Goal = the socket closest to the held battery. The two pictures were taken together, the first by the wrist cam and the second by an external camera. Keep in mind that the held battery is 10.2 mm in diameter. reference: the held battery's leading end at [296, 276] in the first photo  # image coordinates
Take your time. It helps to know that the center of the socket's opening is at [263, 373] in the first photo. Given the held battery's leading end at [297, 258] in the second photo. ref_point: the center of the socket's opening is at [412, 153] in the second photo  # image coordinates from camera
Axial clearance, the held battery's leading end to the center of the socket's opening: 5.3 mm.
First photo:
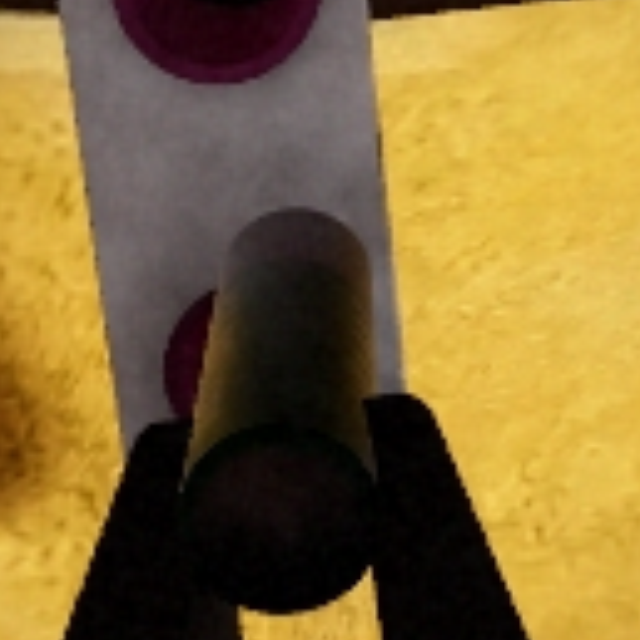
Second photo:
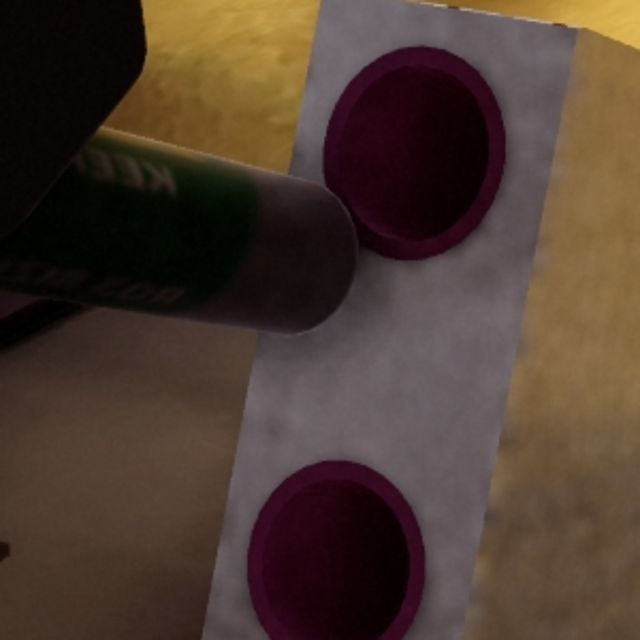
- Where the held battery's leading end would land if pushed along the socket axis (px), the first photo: [298, 256]

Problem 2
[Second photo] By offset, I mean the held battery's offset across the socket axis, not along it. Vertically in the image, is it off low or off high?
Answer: Low

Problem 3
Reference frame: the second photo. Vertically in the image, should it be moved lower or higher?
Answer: Higher
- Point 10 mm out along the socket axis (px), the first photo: [258, 419]
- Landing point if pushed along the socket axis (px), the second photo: [348, 267]

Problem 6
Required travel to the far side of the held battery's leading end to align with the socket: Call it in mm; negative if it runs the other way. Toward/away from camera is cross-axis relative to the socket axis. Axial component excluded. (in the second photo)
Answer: -3.2

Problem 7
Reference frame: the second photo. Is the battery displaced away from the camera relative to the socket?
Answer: Yes
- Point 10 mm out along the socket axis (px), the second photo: [317, 127]
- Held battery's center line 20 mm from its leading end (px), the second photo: [72, 211]

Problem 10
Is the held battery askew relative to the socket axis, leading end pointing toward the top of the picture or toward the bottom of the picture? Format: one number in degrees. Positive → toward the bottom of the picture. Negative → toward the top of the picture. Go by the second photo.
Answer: 0.9
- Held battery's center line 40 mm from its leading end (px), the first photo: [281, 501]
